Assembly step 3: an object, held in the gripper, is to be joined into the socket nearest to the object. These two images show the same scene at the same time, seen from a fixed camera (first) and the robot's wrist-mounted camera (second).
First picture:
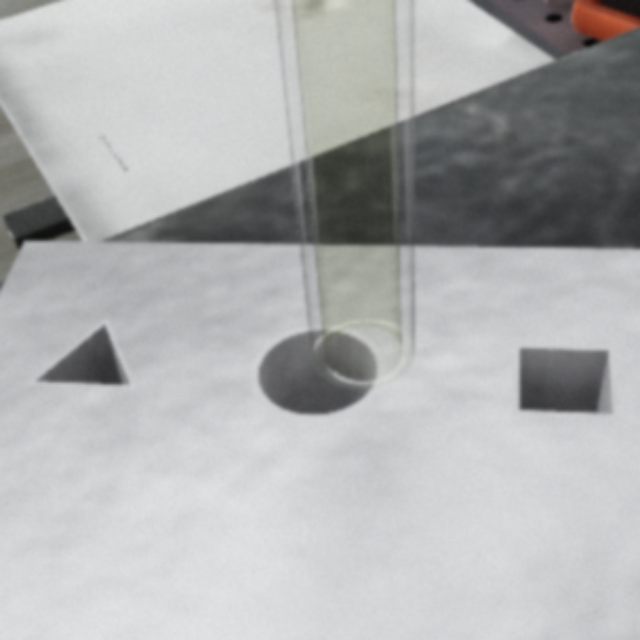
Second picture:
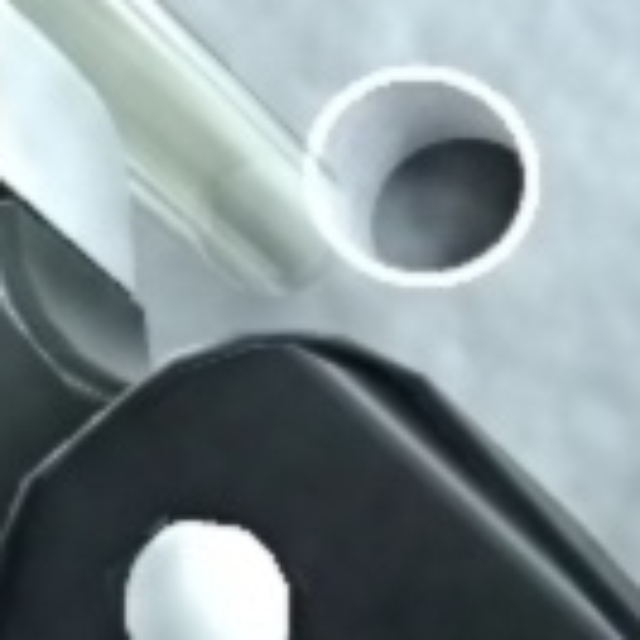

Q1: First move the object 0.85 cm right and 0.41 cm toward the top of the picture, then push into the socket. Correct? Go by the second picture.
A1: Yes. It's already straight, so go ahead.
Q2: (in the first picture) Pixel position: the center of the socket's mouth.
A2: [317, 371]
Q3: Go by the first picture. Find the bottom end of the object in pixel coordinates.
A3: [363, 353]
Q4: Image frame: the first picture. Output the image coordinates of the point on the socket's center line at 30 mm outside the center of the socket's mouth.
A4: [294, 137]
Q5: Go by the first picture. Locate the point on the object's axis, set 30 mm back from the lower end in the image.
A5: [348, 79]
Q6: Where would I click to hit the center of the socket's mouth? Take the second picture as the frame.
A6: [419, 175]
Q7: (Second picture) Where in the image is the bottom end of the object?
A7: [270, 218]
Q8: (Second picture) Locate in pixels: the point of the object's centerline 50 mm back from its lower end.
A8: [64, 30]
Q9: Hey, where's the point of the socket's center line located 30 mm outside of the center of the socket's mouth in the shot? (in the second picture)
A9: [323, 68]
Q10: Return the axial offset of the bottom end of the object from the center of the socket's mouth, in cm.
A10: 0.97 cm
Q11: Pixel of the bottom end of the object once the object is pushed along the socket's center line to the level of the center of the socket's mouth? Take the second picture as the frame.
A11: [302, 248]
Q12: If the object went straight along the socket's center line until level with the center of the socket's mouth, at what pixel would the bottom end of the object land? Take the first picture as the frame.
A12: [366, 418]
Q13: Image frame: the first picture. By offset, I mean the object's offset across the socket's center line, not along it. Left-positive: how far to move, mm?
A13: 5.0 mm
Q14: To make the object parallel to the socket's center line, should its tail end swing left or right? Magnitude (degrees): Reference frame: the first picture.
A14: 0°
